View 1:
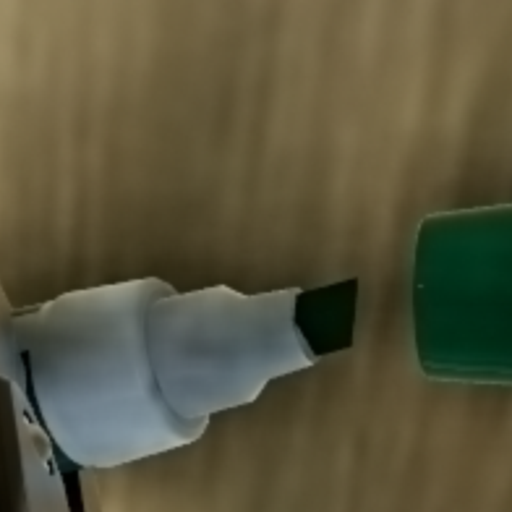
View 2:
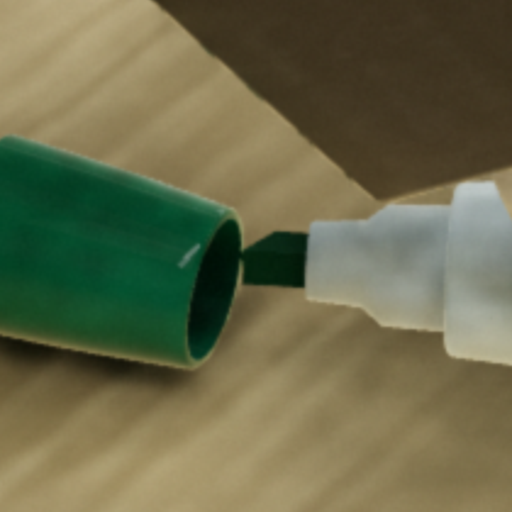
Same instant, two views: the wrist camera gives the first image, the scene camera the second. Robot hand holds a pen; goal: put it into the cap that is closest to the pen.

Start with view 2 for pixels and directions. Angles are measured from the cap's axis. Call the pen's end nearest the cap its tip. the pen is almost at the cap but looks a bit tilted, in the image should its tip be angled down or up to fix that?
its tip should be angled up.
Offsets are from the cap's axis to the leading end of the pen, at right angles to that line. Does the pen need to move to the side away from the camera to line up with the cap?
Yes
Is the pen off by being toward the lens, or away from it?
Toward the lens, 7.9 mm.
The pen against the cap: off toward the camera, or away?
toward the camera
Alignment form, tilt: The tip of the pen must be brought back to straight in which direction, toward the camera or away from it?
The tip must be brought back 10° away from the camera.
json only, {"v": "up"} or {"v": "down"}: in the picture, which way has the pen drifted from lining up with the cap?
{"v": "up"}
